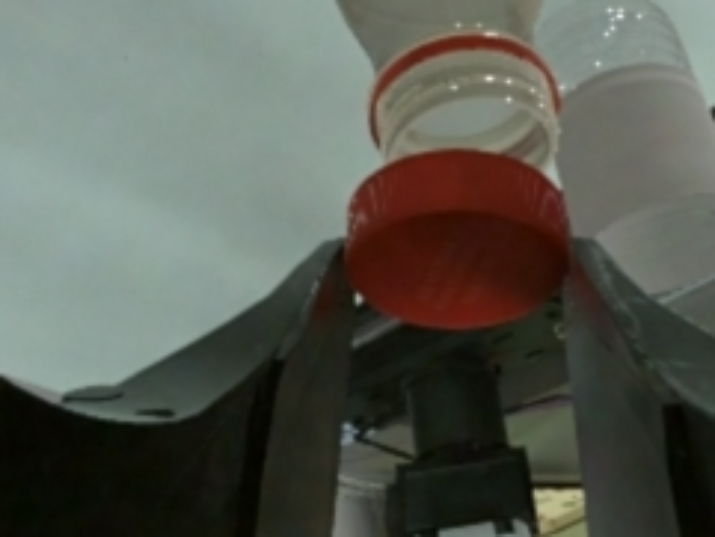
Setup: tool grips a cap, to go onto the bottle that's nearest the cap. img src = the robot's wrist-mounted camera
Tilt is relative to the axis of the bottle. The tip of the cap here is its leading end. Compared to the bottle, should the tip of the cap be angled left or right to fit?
Left.
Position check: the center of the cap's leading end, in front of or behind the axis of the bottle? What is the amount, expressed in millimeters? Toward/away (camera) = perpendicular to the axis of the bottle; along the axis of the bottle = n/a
In front, 4 mm
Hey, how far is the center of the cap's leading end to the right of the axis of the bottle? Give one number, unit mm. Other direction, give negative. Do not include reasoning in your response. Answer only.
-5
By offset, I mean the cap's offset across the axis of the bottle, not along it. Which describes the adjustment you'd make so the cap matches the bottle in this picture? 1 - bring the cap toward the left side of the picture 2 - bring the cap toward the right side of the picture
2
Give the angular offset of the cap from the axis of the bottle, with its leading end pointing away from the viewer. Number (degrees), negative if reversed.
+1
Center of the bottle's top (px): (472, 158)
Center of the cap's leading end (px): (456, 221)
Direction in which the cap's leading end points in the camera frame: [-0.03, -0.81, 0.59]
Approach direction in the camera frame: [-0.15, -0.80, 0.58]
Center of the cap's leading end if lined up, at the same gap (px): (486, 229)
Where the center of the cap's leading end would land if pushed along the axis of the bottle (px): (445, 149)
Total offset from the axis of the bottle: 6 mm
